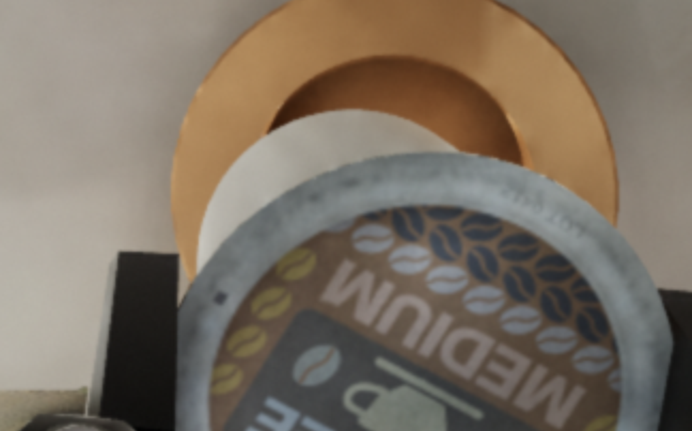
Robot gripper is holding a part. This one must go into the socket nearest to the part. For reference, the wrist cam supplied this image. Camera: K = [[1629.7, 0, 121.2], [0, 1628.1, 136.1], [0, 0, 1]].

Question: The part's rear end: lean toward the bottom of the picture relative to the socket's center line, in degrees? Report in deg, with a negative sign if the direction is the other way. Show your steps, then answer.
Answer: Leading end at [345, 250]
30 mm back along its center line: [389, 343]
If it were straight, that would be at [339, 294]
The difference has a component of 49.9 px toward the bottom of the picture
At about 9.35 px/mm, that's 49.9 / 9.35 = 5.3 mm
Its rear end leans asin(5.3 / 30) = 10° that way, so its leading end points toward the top of the picture
=> 10
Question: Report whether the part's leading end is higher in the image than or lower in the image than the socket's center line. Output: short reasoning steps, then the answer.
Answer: Leading end at [345, 250], socket at [390, 197]
Gap along the axis ≈ 35.1 mm
Pushed straight in, it lands at [350, 214]
Its miss has a component of 17.0 px toward the bottom of the picture
Scale that way ≈ 6.88 px/mm
Offset = 17.0 / 6.88 = 2.5 mm
=> lower
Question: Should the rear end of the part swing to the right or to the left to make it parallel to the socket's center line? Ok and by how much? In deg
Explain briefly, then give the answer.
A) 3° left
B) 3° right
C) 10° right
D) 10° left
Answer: Leading end at [345, 250]
30 mm back along its center line: [389, 343]
If it were straight, that would be at [339, 294]
The difference has a component of 51.0 px to the right
At about 9.59 px/mm, that's 51.0 / 9.59 = 5.3 mm
Its rear end leans asin(5.3 / 30) = 10° that way, so its leading end points to the left
=> D
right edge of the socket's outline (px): [537, 200]
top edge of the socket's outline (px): [392, 54]
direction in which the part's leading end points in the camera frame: [-0.02, -0.26, 0.97]
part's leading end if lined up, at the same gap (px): [391, 232]
